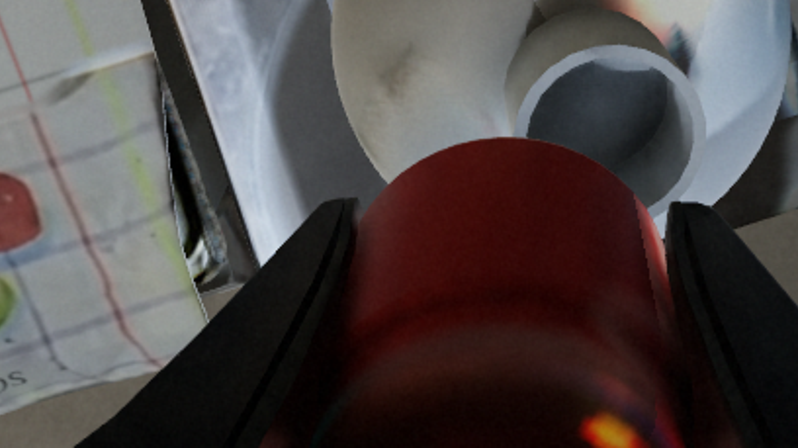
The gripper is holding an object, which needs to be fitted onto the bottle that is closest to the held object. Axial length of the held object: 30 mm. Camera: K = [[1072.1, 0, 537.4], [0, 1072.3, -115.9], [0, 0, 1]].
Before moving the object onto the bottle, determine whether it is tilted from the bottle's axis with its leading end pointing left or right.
Right
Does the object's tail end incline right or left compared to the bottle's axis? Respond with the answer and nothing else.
Left
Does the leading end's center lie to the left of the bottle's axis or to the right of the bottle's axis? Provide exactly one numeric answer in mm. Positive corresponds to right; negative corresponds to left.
-13.6
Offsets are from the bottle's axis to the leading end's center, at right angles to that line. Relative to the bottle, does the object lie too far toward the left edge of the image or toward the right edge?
It lies too far toward the left edge.
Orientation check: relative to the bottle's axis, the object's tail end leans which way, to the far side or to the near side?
Far side
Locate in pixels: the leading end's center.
[507, 275]
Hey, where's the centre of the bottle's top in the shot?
[610, 139]
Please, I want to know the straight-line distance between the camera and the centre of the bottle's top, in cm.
12.6 cm
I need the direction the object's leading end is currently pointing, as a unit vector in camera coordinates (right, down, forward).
[-0.01, -0.22, 0.97]
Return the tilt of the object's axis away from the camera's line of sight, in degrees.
32.9 deg
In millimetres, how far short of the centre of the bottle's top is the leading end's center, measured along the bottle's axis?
27.2 mm
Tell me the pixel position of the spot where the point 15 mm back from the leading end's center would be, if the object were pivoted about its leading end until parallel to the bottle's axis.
[522, 376]
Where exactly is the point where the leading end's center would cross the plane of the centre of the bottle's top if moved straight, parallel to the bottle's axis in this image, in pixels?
[490, 155]
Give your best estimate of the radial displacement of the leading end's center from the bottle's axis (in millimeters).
13.9 mm
